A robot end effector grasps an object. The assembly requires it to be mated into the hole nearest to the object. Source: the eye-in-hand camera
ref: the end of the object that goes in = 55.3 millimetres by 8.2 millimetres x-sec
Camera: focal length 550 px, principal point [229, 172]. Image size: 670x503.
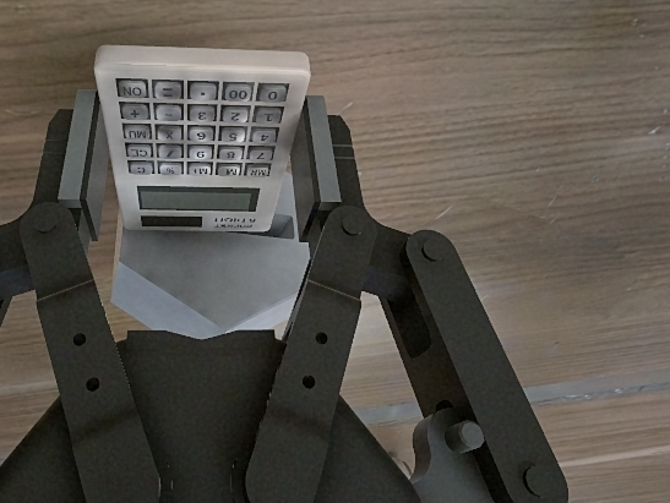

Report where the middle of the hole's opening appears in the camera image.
[224, 219]

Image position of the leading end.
[197, 222]

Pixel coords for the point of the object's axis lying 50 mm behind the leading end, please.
[200, 144]

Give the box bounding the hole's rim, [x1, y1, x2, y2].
[150, 198, 295, 239]

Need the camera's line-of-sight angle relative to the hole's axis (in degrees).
35°

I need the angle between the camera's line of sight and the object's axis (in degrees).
29°

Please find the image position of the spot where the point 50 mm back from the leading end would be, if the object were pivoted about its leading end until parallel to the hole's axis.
[230, 140]

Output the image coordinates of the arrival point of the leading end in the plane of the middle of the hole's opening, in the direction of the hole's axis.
[194, 229]

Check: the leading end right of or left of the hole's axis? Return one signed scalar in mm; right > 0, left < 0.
-9.3

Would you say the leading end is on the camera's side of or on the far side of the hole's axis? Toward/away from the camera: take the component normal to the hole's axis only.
Camera's side

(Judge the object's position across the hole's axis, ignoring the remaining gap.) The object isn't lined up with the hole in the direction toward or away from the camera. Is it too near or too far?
Too near

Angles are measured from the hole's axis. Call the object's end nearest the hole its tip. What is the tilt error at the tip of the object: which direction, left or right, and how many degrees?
Right, 9°

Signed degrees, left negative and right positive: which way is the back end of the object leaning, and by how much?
-9°

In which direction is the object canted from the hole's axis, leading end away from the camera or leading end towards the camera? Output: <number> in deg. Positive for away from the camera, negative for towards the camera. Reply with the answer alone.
7

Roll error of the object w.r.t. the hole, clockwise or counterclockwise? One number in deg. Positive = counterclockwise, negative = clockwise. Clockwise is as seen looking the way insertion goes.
0
